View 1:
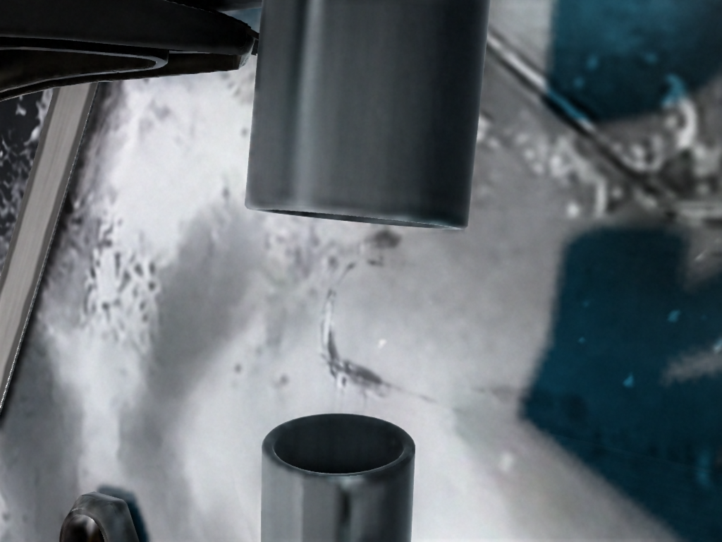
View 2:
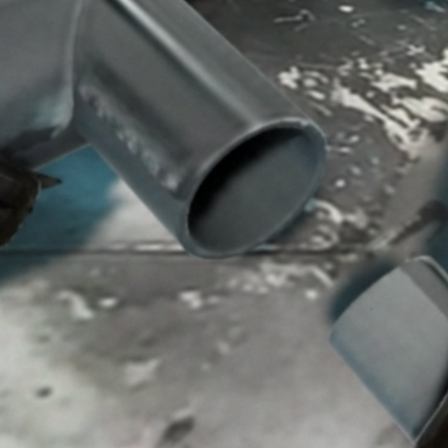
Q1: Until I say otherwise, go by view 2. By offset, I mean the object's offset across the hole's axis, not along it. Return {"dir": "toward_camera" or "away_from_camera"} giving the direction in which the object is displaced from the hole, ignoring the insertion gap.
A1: {"dir": "toward_camera"}
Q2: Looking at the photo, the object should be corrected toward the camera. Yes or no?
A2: No
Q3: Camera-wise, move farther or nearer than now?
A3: Farther
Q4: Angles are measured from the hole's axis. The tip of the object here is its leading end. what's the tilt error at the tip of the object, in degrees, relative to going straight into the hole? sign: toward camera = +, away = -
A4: +6°
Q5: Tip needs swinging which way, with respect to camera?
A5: Away from the camera.
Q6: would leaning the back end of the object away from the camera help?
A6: no
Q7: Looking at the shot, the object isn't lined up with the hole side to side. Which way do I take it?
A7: Left
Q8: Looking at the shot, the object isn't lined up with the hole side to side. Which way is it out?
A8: Right
